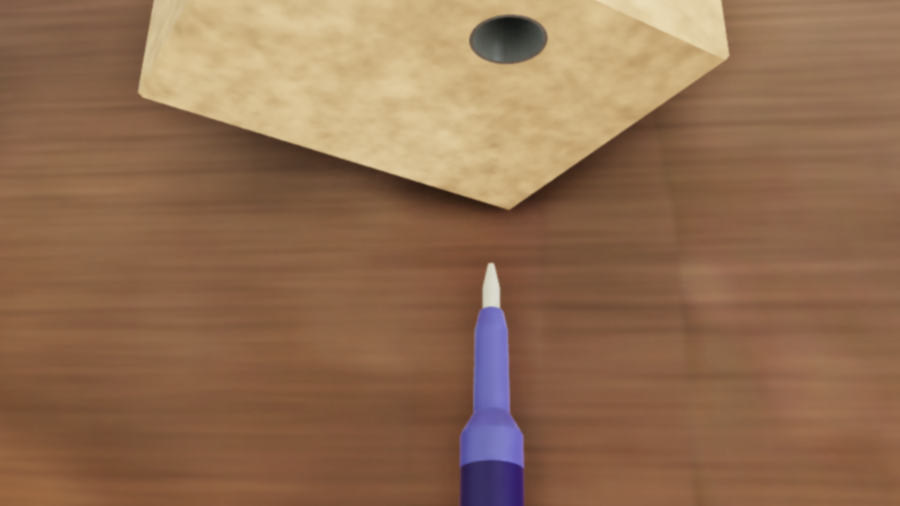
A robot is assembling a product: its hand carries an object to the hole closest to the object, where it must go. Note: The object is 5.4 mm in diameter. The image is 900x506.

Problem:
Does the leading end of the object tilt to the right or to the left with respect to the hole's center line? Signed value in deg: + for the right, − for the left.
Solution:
0
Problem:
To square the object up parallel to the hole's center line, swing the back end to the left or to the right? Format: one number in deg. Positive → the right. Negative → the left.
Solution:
0
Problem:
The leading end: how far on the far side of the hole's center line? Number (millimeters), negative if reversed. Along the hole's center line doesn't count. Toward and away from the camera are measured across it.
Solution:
3.1
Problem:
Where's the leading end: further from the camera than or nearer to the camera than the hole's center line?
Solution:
Further
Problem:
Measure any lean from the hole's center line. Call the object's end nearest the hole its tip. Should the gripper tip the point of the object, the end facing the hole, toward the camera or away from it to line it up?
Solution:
Toward the camera
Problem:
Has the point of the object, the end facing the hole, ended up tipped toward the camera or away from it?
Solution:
Away from it
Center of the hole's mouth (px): [508, 40]
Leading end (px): [491, 264]
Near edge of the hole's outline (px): [508, 17]
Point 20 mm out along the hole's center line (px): [512, 213]
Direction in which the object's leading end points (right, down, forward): [0.02, -0.86, 0.51]
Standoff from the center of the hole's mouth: 23.7 mm
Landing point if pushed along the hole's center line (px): [488, 59]
